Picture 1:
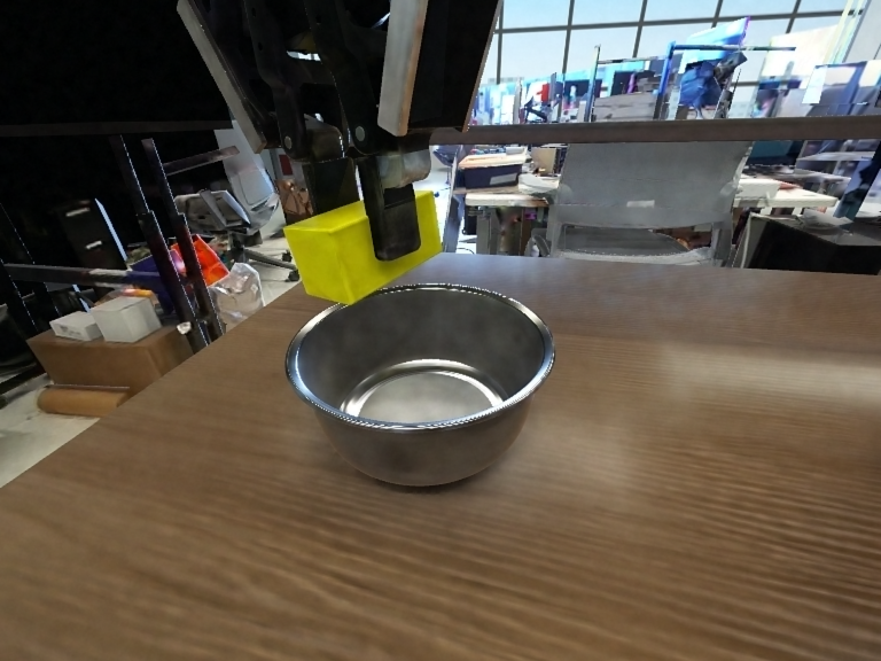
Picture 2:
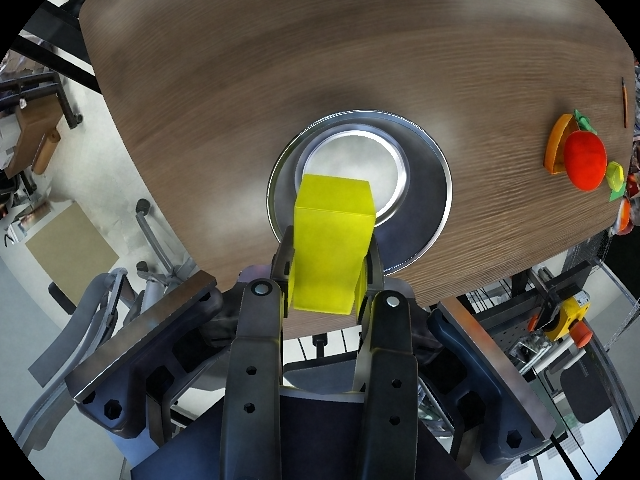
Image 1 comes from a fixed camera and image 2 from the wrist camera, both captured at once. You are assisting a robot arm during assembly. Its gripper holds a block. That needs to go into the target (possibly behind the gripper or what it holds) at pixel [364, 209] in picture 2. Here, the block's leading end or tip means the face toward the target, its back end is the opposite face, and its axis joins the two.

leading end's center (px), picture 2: (330, 230)
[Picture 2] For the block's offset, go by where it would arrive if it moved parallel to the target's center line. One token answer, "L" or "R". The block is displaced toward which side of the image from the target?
L
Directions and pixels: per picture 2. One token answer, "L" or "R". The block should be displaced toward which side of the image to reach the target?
R
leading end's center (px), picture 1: (379, 272)
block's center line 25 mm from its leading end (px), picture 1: (366, 217)
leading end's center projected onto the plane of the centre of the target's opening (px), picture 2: (327, 207)
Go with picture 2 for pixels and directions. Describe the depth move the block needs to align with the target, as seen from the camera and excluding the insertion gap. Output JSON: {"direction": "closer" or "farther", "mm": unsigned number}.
{"direction": "farther", "mm": 7.4}
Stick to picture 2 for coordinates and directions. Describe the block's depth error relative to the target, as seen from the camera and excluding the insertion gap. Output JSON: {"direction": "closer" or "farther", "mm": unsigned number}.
{"direction": "closer", "mm": 7.4}
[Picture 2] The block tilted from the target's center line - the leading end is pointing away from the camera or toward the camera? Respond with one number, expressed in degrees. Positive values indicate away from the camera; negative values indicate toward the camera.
-2
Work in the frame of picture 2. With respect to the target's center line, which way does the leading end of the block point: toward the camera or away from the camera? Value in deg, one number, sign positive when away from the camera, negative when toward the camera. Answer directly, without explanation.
-2
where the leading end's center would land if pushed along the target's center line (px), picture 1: (384, 321)
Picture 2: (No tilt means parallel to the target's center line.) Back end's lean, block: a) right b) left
b
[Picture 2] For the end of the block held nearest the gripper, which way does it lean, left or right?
left
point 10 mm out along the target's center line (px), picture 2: (367, 217)
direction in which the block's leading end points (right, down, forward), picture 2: [0.07, -0.61, 0.79]
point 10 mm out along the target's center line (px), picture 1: (419, 315)
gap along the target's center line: 25.3 mm
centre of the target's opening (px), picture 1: (420, 334)
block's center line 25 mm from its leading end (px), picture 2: (327, 264)
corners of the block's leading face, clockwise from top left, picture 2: (304, 172), (369, 180), (349, 274), (299, 268)
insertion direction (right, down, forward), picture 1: [0.02, 0.87, 0.50]
